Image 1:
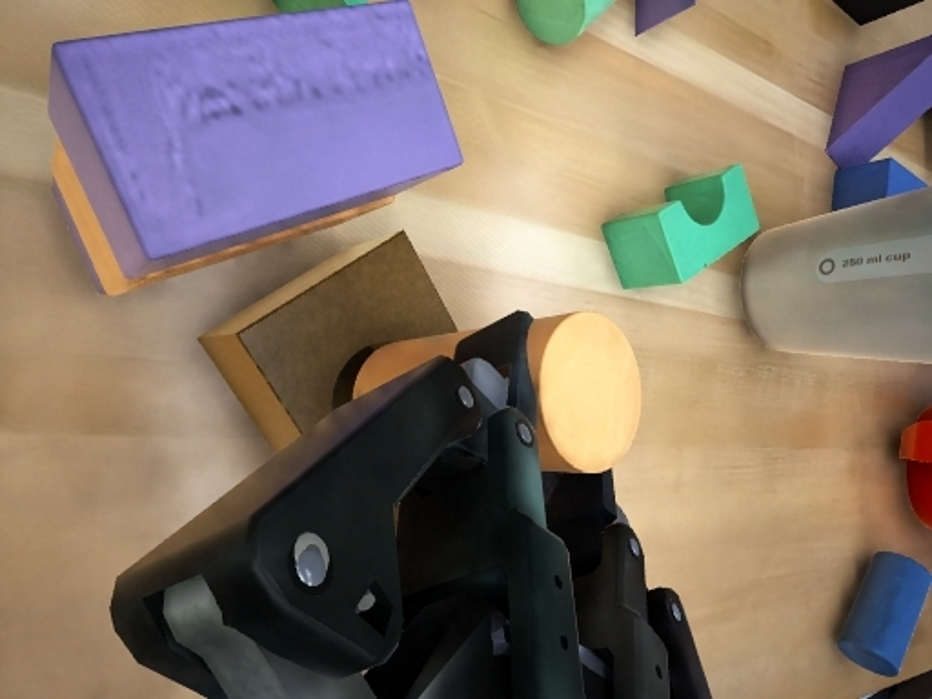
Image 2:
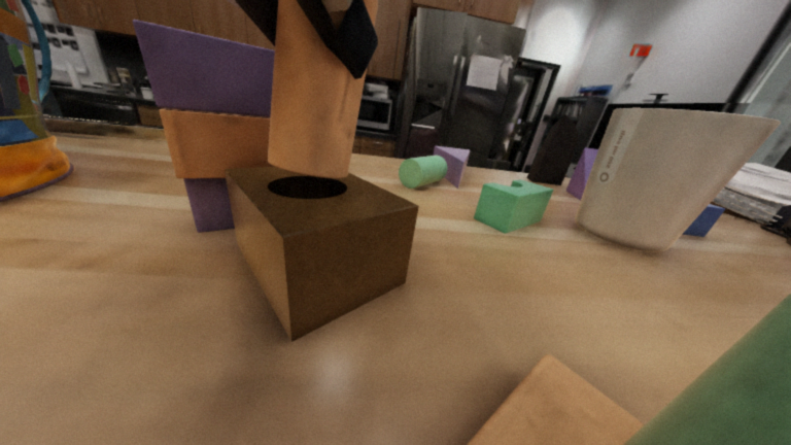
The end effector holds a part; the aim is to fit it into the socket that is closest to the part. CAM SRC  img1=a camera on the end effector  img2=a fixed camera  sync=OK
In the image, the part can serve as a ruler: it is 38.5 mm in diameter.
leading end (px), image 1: (403, 401)
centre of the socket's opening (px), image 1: (388, 400)
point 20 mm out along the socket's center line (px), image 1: (418, 403)
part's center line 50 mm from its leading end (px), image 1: (516, 395)
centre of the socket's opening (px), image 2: (309, 185)
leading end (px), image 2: (310, 168)
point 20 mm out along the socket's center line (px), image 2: (308, 146)
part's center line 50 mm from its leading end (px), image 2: (324, 57)
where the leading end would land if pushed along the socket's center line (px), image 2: (310, 185)
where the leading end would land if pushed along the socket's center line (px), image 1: (389, 399)
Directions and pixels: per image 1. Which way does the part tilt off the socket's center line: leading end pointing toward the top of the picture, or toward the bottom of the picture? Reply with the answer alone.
down
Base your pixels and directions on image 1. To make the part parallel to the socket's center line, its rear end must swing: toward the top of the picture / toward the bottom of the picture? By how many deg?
down, 5 deg
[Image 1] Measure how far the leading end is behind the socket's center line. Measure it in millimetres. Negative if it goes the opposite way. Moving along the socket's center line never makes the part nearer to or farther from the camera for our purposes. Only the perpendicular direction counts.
0.4
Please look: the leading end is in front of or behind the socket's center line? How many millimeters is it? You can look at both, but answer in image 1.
behind, 0.4 mm
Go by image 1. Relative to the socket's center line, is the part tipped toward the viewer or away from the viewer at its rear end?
away
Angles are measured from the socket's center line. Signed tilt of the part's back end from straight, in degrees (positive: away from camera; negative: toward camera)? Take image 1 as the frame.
+7°
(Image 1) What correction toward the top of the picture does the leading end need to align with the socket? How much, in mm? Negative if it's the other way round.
-0.2
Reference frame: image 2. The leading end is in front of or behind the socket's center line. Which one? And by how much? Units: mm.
behind, 0.1 mm
